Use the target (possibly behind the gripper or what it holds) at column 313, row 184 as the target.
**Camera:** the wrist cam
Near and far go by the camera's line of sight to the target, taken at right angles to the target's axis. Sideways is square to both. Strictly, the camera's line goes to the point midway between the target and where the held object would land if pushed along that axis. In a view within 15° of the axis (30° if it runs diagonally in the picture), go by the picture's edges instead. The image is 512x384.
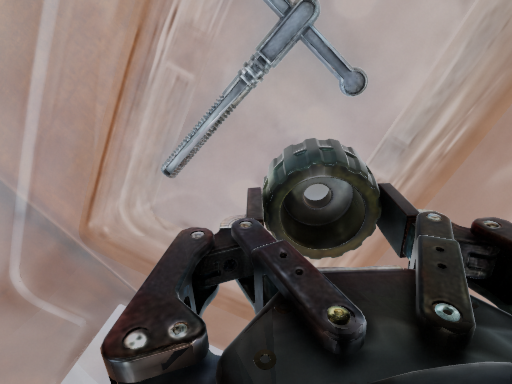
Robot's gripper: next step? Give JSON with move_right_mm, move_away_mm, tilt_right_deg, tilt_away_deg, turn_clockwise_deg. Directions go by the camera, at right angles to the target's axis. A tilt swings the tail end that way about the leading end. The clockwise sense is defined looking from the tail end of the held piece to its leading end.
{"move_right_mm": -0.3, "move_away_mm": 0.1, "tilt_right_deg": 2, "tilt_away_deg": -5, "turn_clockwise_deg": 0}
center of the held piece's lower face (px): (315, 188)
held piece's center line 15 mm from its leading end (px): (318, 200)
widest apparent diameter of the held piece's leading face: 108 px
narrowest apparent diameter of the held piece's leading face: 94 px
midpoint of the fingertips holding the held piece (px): (314, 199)
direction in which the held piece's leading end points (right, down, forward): [0.06, -0.47, 0.88]
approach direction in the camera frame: [0.05, -0.38, 0.92]
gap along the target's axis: 6.6 mm
